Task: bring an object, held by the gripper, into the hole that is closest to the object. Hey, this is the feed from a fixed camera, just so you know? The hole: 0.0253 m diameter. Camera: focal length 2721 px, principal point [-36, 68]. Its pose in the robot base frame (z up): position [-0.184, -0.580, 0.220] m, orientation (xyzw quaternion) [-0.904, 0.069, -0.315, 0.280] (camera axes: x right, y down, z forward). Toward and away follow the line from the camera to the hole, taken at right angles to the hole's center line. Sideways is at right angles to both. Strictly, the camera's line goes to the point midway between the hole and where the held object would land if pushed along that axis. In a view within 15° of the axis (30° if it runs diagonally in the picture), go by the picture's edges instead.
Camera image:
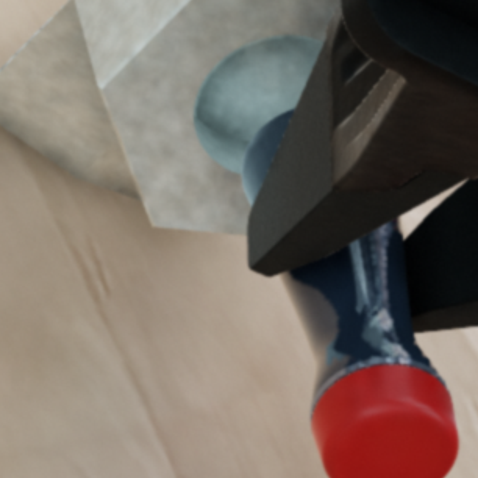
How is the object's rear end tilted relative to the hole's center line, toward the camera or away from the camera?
Away
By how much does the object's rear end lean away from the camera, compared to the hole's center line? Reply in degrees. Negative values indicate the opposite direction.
2.0
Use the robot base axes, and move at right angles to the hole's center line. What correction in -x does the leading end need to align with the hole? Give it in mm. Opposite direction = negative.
6.3
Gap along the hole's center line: 5.8 mm
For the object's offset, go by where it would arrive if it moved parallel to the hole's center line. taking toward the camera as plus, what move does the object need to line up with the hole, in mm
+7.4 mm
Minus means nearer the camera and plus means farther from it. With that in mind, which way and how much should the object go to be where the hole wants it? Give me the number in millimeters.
-7.4 mm
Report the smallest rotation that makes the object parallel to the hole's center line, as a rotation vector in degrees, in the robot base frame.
[-4, 2, 1]
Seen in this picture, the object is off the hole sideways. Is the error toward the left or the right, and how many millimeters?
Toward the right, 2.4 mm
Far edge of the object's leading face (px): [335, 216]
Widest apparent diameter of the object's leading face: 152 px
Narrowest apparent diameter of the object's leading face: 117 px
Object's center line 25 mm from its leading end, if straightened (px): [353, 261]
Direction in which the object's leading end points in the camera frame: [-0.05, -0.58, 0.81]
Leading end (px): [315, 161]
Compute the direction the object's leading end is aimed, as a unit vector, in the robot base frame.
[0.42, 0.88, -0.23]
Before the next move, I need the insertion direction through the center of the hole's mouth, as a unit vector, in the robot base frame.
[0.40, 0.86, -0.30]
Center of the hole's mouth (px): [277, 107]
